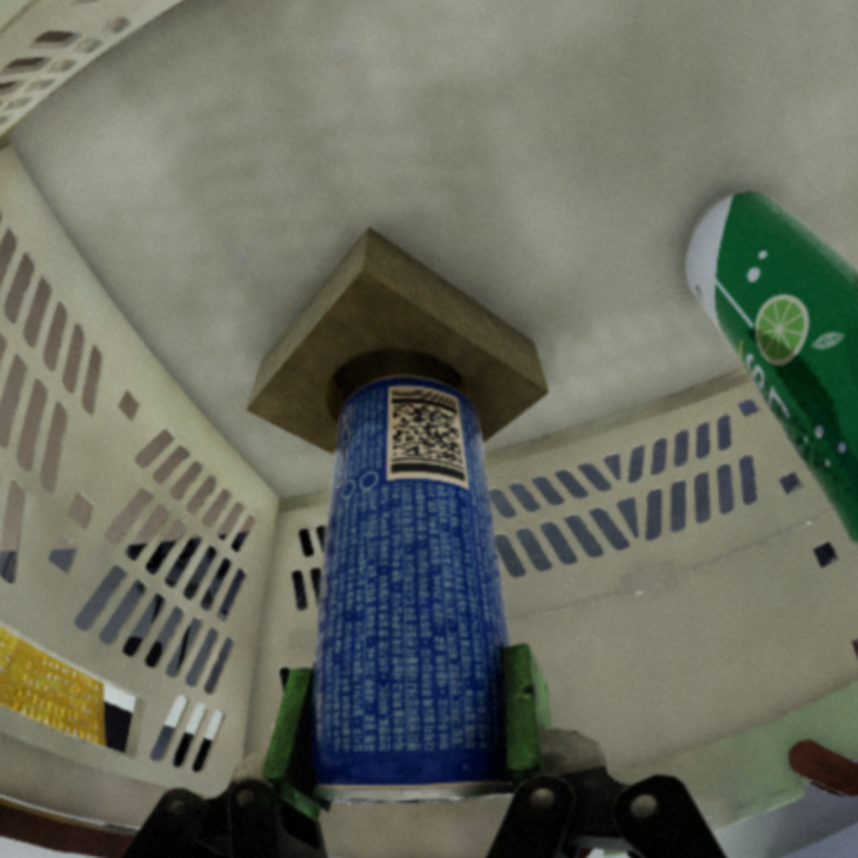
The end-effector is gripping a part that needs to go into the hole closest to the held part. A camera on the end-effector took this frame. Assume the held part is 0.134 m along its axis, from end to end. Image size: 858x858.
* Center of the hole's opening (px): (397, 403)
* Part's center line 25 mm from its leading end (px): (409, 471)
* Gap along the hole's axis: 0.6 mm
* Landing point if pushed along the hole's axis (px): (408, 418)
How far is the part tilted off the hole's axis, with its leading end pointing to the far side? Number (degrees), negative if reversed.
1
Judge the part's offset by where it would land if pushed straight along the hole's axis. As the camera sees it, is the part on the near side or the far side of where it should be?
the far side
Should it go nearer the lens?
Yes
